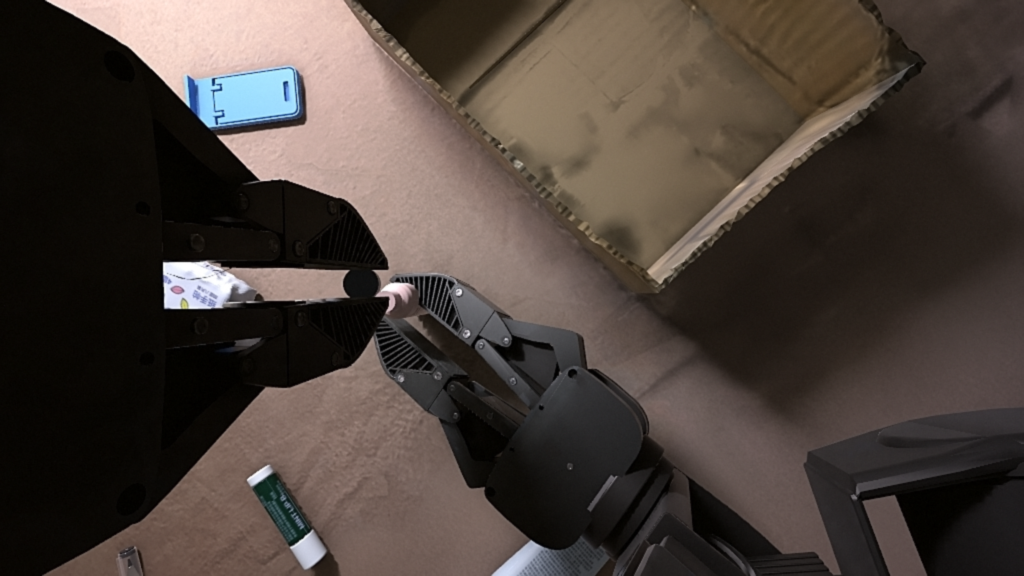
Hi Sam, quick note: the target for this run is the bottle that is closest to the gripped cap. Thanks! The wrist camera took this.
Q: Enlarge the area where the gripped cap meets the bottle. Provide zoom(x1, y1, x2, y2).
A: zoom(320, 230, 420, 330)
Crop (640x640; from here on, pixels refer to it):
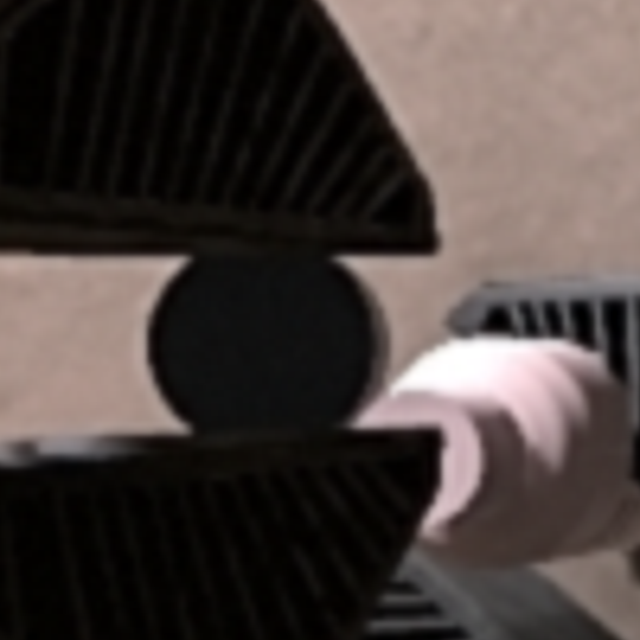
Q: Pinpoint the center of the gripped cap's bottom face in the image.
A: [285, 346]
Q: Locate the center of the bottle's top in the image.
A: [414, 458]
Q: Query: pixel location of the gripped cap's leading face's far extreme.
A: [178, 348]
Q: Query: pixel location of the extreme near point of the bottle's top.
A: [482, 457]
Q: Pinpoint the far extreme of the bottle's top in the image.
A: [345, 459]
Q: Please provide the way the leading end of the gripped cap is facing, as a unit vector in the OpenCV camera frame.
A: [-0.22, 0.00, 0.98]
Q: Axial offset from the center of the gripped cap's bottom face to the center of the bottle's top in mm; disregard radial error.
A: 21.1 mm
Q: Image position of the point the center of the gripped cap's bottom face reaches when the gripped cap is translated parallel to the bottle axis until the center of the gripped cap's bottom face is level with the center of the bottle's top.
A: [395, 350]
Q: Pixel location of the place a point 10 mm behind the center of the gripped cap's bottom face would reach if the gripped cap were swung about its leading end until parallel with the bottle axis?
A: [225, 344]
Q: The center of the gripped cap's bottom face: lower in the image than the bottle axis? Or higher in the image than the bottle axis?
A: Higher
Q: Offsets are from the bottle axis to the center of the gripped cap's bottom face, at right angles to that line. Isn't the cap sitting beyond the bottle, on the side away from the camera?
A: Yes
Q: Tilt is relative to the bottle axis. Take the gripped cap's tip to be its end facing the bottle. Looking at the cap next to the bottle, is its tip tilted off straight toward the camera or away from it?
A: Its tip is tilted off away from the camera.
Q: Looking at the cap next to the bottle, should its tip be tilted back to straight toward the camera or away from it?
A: Its tip should be tilted back toward the camera.
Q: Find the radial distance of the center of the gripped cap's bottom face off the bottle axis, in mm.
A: 9.0
